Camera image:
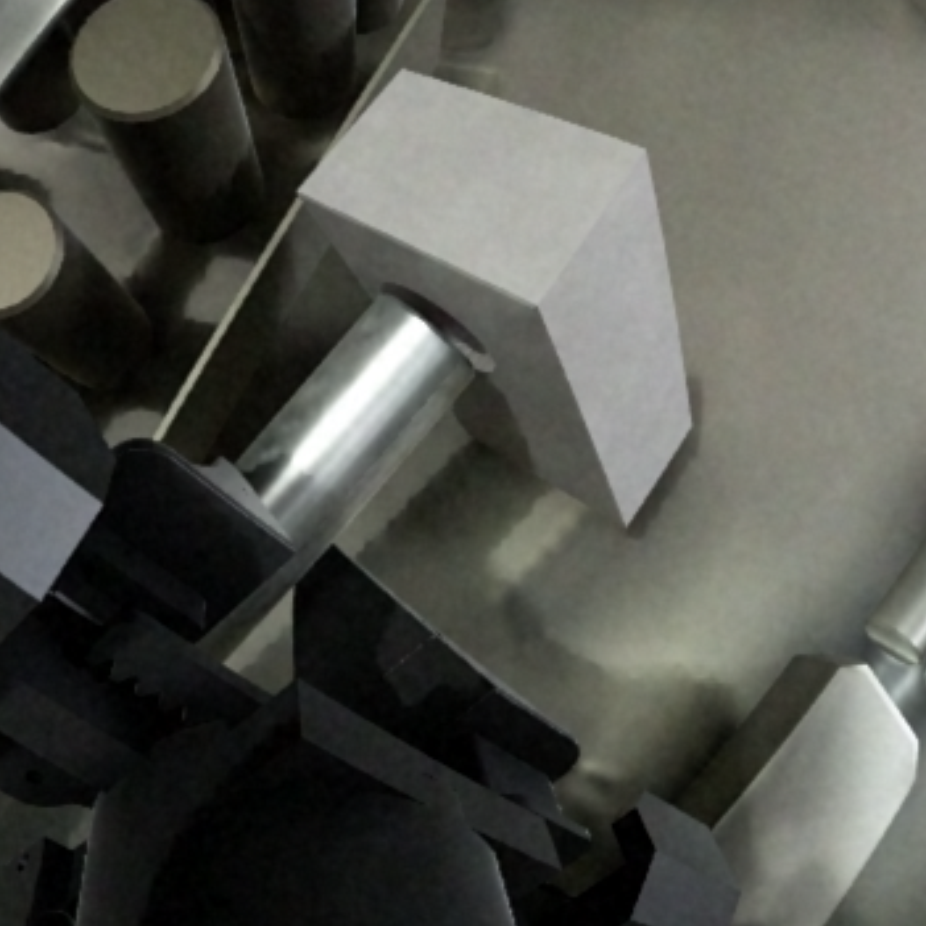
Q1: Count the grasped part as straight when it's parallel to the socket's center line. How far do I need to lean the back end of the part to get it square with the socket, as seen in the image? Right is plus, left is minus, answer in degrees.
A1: 3°
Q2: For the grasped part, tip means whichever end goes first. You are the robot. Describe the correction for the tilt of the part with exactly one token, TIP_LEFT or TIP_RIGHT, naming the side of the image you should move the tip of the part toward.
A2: TIP_LEFT
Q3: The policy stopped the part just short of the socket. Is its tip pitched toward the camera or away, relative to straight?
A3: Its tip is pitched toward the camera.
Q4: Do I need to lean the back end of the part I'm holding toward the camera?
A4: Yes.
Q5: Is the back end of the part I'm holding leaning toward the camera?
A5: No.
